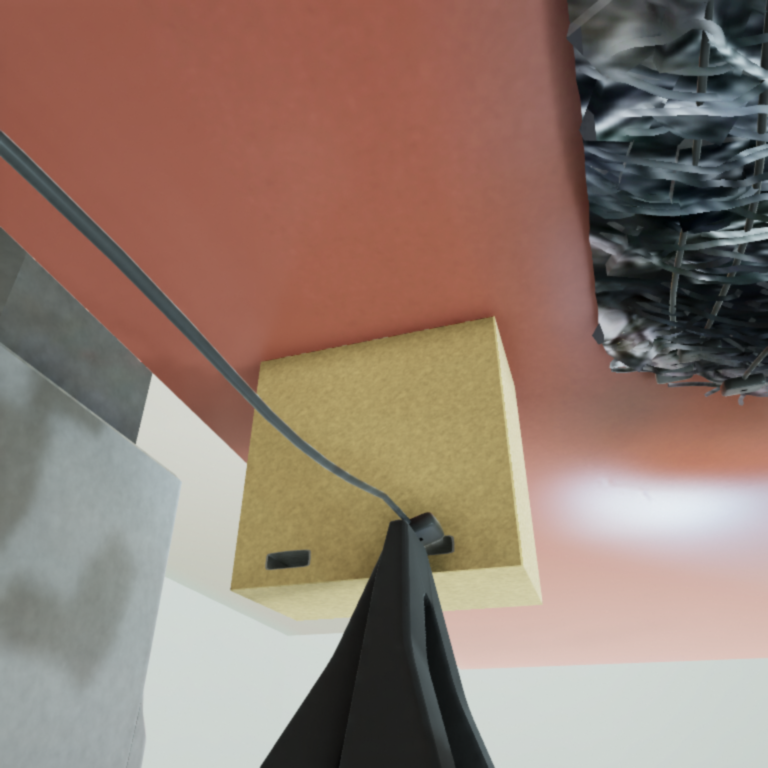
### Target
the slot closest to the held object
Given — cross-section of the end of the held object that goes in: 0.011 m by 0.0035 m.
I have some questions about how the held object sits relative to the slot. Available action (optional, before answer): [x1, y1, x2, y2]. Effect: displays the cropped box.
[360, 470, 470, 580]
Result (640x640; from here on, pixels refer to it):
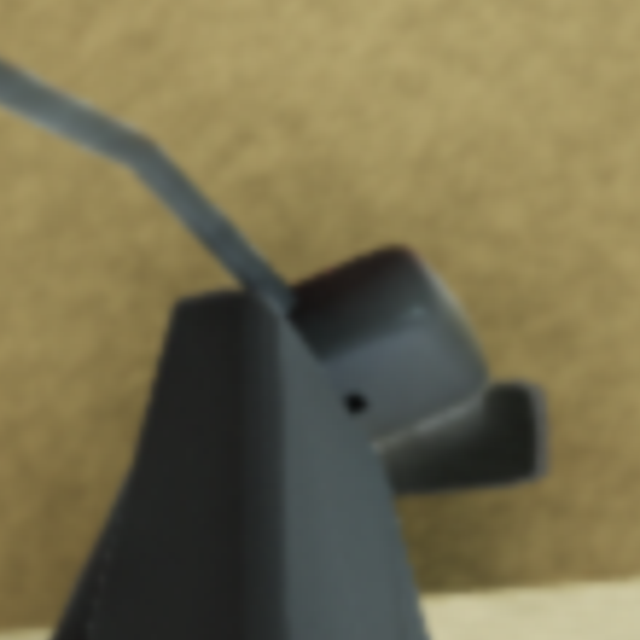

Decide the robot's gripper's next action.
Turn the held object 18° clockwise, as seen from its rear end. Then push it straight in.

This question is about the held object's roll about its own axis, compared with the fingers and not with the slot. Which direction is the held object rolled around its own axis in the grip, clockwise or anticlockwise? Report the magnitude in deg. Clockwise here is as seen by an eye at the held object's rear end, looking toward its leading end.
Anticlockwise, 16°

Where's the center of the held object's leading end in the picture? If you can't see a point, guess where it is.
(367,410)

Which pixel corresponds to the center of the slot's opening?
(397,442)

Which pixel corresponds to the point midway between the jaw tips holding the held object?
(284,383)

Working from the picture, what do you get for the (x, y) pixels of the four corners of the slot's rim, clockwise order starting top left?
(260,406), (533,378), (539,479), (261,505)

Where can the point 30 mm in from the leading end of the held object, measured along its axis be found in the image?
(118,146)

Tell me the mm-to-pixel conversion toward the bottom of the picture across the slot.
24.2

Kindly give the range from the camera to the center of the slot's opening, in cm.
15.0 cm

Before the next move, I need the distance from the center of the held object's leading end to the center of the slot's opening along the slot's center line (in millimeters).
4 mm

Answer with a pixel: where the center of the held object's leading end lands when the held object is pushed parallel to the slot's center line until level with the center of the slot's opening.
(394,440)

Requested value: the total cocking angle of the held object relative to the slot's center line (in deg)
1°
